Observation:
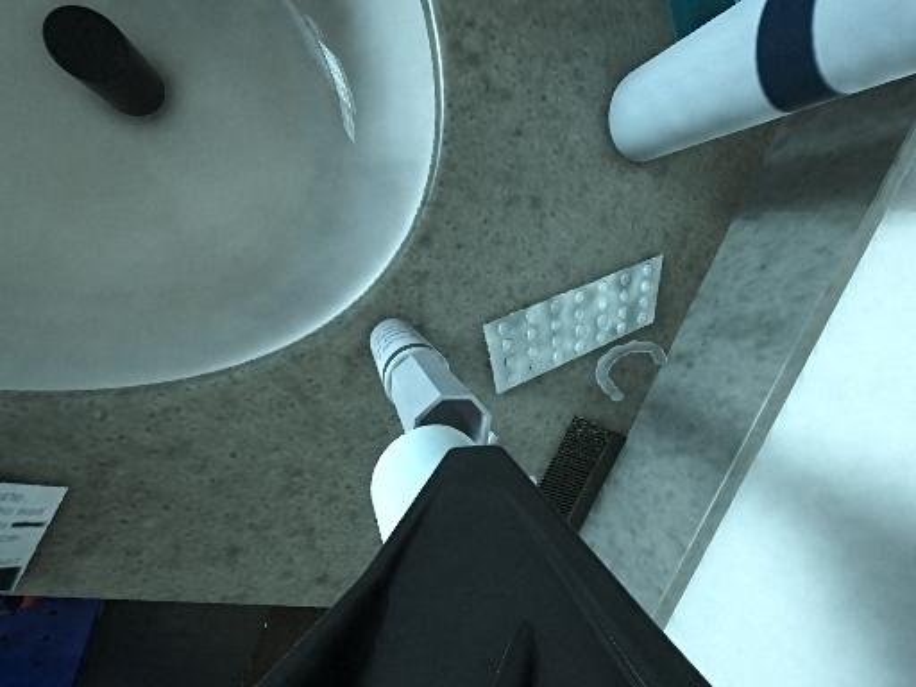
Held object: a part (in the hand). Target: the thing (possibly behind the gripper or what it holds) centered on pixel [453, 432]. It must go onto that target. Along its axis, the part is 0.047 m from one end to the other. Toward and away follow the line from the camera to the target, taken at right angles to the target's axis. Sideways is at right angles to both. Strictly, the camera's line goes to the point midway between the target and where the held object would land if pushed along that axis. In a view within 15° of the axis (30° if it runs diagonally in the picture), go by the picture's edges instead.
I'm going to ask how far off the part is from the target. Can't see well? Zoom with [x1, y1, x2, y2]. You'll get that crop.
[290, 370, 510, 590]
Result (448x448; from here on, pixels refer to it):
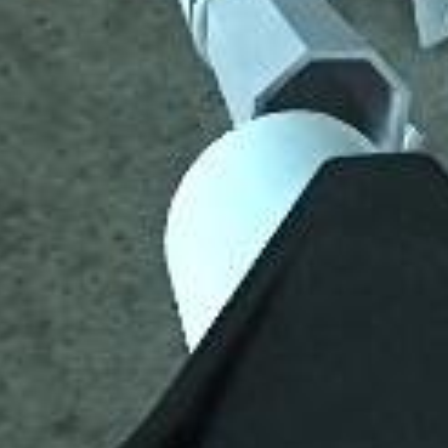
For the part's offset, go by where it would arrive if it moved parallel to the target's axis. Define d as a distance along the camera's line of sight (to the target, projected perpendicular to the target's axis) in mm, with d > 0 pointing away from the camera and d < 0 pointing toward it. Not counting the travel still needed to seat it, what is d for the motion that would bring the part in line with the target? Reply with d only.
-4.1
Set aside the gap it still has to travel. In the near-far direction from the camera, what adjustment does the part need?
Move it nearer the camera.
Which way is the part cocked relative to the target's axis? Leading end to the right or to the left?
left
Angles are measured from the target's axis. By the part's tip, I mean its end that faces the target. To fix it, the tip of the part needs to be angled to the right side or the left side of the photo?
It needs to be angled to the right side.
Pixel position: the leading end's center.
(276, 209)
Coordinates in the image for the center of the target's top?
(332, 126)
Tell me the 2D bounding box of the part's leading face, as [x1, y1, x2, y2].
[165, 106, 375, 308]
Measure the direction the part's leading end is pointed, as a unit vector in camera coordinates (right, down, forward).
[-0.39, -0.20, 0.90]
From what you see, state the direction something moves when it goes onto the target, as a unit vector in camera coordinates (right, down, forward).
[-0.32, -0.23, 0.92]
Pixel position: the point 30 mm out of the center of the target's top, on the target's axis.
(422, 266)
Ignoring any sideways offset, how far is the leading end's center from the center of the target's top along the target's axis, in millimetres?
4.4 mm
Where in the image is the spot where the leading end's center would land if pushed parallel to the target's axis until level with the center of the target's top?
(269, 191)
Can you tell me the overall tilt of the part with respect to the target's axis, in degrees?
4
